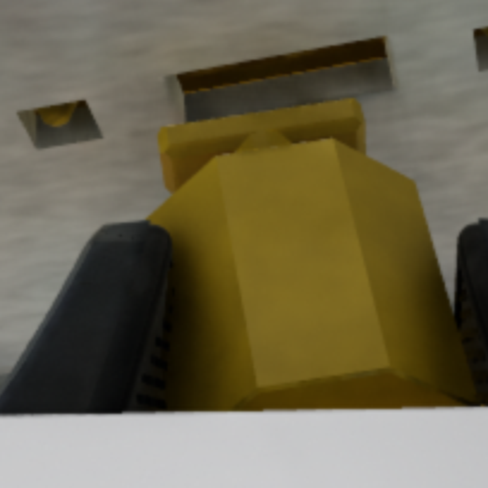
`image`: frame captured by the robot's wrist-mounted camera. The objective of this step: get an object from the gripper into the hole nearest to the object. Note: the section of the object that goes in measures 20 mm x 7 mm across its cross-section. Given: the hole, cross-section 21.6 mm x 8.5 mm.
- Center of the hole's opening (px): [281, 85]
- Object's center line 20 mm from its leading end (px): [292, 289]
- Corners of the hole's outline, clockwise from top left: [167, 79], [383, 40], [393, 91], [186, 128]
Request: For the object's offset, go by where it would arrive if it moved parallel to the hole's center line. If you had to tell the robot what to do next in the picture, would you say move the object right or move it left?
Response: I'd say move it right.
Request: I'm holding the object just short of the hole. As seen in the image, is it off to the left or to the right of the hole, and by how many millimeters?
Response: To the left, 2.8 mm
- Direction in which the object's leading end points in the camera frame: [-0.12, -0.72, 0.69]
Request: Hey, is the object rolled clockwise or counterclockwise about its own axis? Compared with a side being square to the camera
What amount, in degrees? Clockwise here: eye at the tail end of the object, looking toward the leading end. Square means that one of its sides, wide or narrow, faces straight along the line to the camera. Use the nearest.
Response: 5 degrees clockwise
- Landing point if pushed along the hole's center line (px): [254, 89]
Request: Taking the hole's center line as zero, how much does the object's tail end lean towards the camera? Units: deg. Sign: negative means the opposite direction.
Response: 9
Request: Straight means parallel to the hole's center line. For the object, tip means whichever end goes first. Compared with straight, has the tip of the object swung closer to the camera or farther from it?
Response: farther
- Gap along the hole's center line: 4.9 mm
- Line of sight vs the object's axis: 47 degrees
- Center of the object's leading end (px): [258, 129]
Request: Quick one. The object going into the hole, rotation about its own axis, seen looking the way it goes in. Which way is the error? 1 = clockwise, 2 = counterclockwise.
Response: 1
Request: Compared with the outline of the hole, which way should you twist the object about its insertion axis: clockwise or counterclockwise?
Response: Twist it counterclockwise.
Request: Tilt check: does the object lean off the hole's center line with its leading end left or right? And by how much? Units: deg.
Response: 4 degrees left
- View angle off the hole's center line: 54 degrees
